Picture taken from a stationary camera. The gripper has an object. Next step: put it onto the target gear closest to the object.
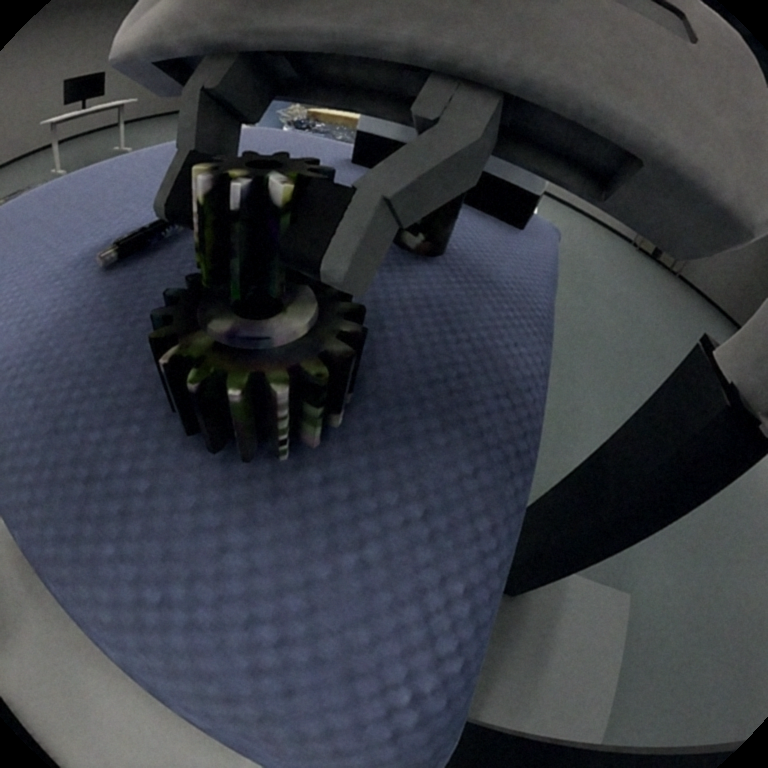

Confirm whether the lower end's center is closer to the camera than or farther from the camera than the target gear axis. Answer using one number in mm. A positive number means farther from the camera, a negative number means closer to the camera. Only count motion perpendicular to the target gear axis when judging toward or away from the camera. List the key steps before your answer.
Lower end at (258,265), target gear at (257,300)
Gap along the axis ≈ 2.5 mm
Pushed straight on, it lands at (258,274)
Its miss has a component of 26.0 px farther from the camera
Scale that way ≈ 2.34 px/mm
Offset = 26.0 / 2.34 = 11.1 mm
Answer: +11.1
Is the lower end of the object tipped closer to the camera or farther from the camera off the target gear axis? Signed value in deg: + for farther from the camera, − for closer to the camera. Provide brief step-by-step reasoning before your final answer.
If it were straight, the object would be seen about 60° from end-on
It's seen about 60° from end-on
Its top leans 60 - 60 = 0°
Answer: 0
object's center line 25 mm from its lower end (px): (264,163)
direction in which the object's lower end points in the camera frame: [-0.23, 0.65, 0.72]
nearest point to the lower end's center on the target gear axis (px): (257,290)
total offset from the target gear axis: 11.1 mm
